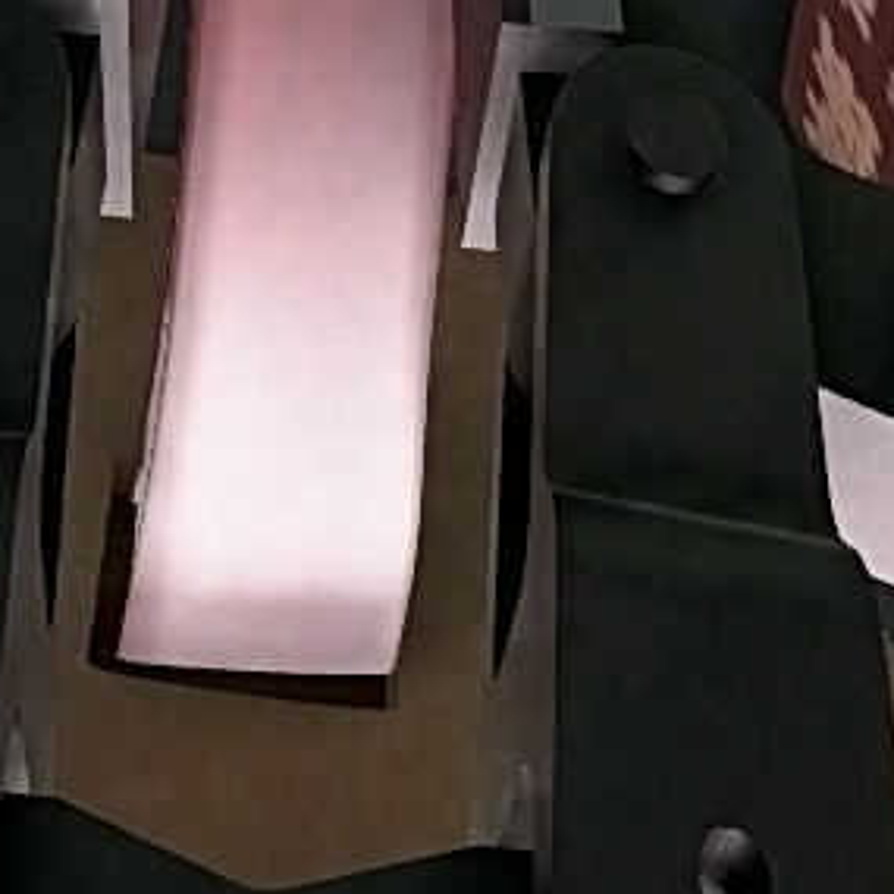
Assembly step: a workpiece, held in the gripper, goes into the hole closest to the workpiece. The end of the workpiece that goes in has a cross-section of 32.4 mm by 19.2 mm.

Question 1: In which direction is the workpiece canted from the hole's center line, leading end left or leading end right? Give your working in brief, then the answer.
Leading end at (256, 579)
50 mm back along its center line: (275, 365)
If it were straight, that would be at (302, 363)
The difference has a component of 26.0 px left
At about 9.61 px/mm, that's 26.0 / 9.61 = 2.7 mm
Its rear end leans asin(2.7 / 50) = 3° that way, so its leading end points right
Answer: Right

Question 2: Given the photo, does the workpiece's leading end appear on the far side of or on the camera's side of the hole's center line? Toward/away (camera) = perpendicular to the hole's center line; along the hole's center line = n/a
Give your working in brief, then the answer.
Leading end at (256, 579), hole at (248, 577)
Gap along the axis ≈ 4.4 mm
Pushed straight in, it lands at (253, 595)
Its miss has a component of 15.8 px towards the camera
Scale that way ≈ 9.06 px/mm
Offset = 15.8 / 9.06 = 1.7 mm
Answer: Camera's side

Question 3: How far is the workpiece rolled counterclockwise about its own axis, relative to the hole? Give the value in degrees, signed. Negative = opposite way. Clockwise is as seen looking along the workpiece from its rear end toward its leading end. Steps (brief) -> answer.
Across its leading end, its midline runs from (124, 573) to (389, 586)
Matched to the hole, that would run from (125, 564) to (389, 594)
So it's rolled about 3° counterclockwise
Answer: 3

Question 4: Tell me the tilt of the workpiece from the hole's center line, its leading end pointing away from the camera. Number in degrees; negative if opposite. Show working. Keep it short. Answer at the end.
If it were straight, the workpiece would be seen about 23° from end-on
It's seen about 22° from end-on
Its rear end leans 23 - 22 = 1° towards the camera, so its leading end points away from the camera
Answer: 1
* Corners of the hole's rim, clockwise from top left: (114, 453), (399, 492), (398, 716), (82, 671)
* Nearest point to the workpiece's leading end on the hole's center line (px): (252, 561)
